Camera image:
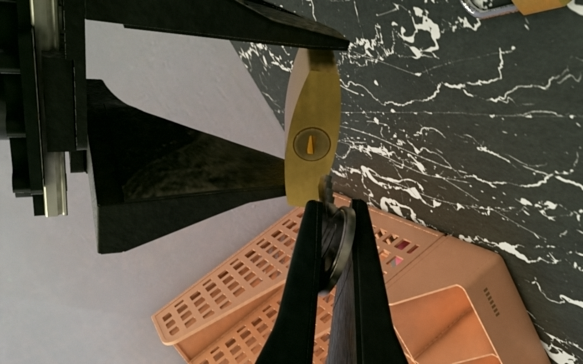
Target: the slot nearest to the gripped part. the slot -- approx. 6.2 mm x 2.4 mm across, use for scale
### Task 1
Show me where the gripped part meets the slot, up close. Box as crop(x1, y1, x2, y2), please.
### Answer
crop(200, 60, 410, 270)
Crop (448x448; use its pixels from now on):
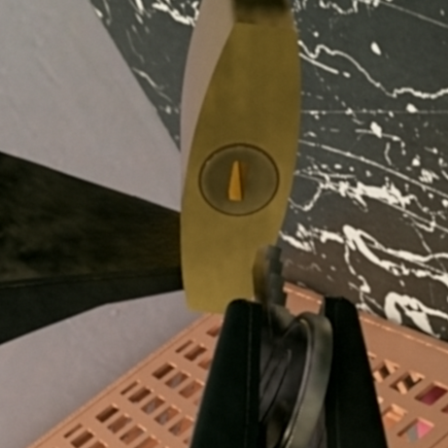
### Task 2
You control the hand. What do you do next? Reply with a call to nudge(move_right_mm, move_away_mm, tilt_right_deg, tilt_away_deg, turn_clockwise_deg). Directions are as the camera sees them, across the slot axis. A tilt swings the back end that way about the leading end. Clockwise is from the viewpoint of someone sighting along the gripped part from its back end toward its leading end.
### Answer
nudge(-2.1, 4.9, 0, 3, -11)
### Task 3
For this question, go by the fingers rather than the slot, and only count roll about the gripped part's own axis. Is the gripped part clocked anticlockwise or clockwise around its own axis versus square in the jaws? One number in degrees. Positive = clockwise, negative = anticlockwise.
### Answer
12
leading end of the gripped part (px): (263,253)
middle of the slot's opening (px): (239,181)
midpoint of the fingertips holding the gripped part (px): (275,373)
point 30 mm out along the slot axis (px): (250,289)
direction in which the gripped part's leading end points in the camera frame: [0.00, -0.46, 0.89]
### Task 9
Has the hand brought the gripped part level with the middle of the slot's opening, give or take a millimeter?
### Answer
no
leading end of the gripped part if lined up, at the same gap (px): (250,289)
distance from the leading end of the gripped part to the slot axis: 5 mm
